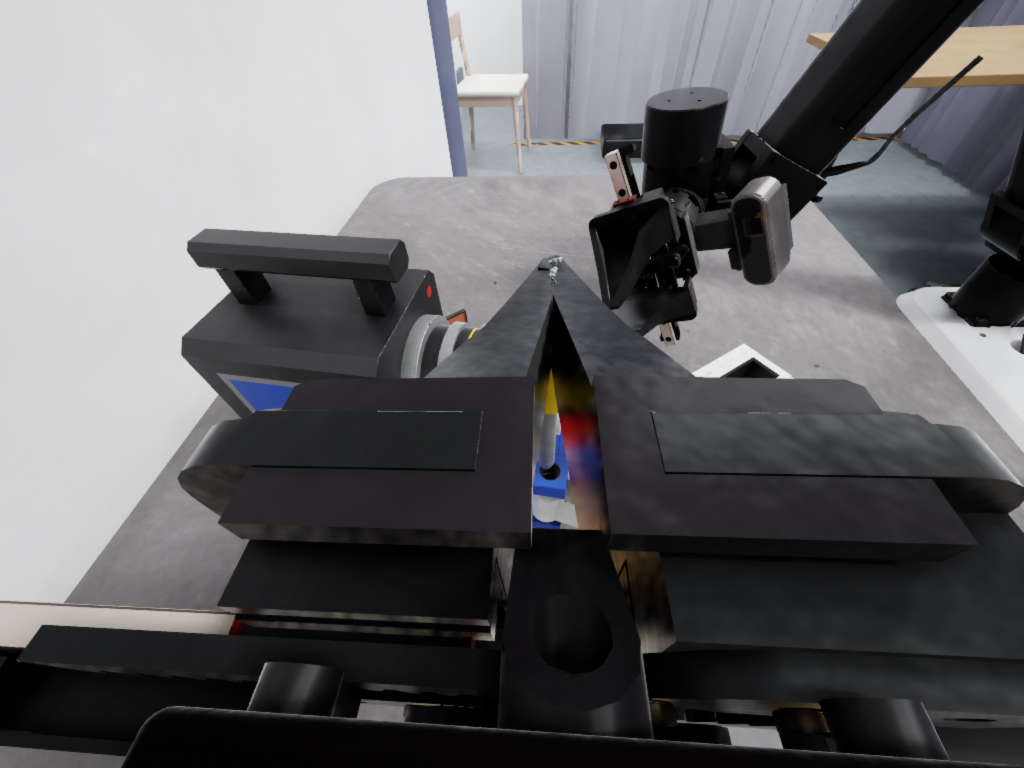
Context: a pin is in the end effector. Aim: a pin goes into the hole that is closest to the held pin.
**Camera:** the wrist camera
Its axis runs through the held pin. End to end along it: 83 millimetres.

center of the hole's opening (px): [550, 471]
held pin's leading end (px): [546, 465]
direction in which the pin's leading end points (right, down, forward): [0.06, 0.61, 0.79]
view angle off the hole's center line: 29°
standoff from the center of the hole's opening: 5.3 mm
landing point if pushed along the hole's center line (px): [545, 471]
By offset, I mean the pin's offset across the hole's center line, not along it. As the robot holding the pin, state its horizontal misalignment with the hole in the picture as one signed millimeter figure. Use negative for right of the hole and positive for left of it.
+1.8 mm
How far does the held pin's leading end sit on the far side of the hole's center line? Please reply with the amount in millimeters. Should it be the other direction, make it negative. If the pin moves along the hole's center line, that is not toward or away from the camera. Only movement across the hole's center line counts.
-0.3
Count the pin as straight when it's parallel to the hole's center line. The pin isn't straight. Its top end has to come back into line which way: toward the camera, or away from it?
away
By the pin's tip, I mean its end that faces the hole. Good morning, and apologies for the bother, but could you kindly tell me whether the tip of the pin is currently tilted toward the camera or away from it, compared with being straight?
Away
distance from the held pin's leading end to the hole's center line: 1.9 mm
